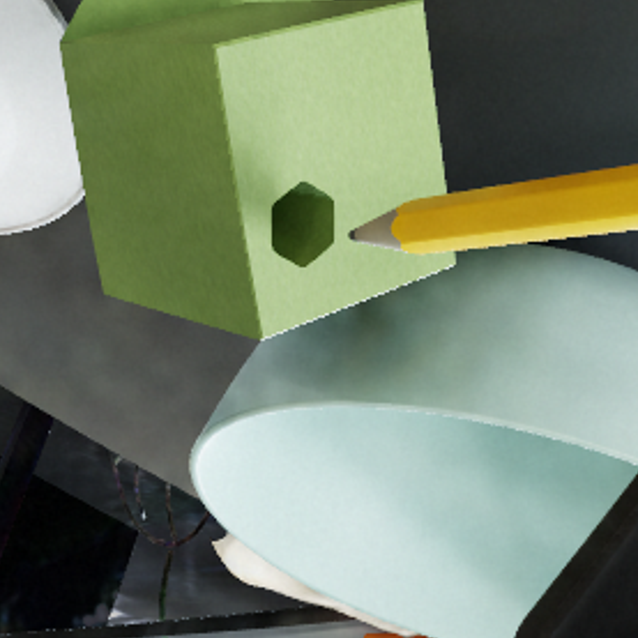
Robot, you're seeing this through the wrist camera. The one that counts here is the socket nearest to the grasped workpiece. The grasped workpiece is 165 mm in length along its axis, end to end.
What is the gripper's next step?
Tilt the grasped workpiece's rear end 11° down in the image and 3° away from the camera, pivoting on its leading end. Then guide it straight in.
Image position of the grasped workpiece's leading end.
(351, 235)
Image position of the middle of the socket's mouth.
(303, 224)
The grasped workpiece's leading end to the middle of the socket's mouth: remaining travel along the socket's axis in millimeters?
15 mm
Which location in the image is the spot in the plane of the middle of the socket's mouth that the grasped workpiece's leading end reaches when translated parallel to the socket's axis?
(294, 225)
